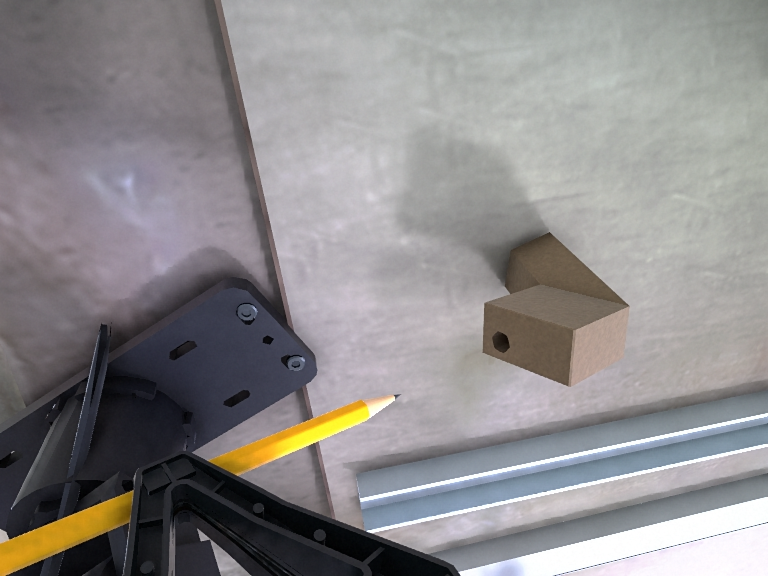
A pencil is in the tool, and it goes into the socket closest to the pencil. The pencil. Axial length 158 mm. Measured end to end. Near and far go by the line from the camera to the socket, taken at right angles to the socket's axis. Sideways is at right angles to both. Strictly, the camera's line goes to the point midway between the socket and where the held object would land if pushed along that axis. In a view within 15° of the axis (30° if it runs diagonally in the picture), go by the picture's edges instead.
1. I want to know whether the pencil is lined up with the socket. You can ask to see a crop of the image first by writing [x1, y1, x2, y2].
[280, 260, 540, 520]
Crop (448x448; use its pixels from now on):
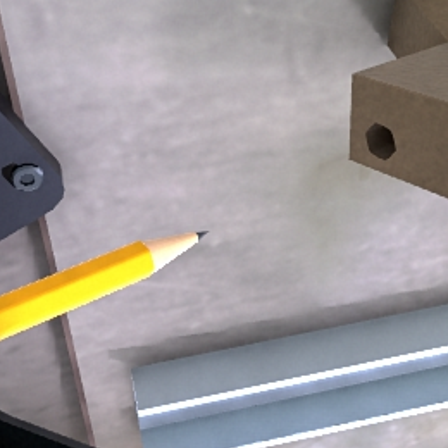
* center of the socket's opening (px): (380, 141)
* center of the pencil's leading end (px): (208, 231)
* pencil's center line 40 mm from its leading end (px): (31, 304)
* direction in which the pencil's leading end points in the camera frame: [0.80, -0.21, 0.57]
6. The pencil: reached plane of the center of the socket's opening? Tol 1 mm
no
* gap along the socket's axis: 51.4 mm
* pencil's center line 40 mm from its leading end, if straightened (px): (35, 304)
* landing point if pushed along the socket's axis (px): (374, 161)
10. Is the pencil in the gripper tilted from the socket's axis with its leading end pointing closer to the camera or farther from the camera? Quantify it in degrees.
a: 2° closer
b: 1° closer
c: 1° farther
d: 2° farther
a
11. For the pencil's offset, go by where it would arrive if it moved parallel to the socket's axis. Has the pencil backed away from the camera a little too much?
Yes
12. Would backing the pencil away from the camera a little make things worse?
Yes
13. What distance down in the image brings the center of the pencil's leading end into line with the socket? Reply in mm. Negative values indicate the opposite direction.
-3.7
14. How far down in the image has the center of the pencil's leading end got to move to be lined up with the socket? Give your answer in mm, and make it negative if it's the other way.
-3.7
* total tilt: 2°
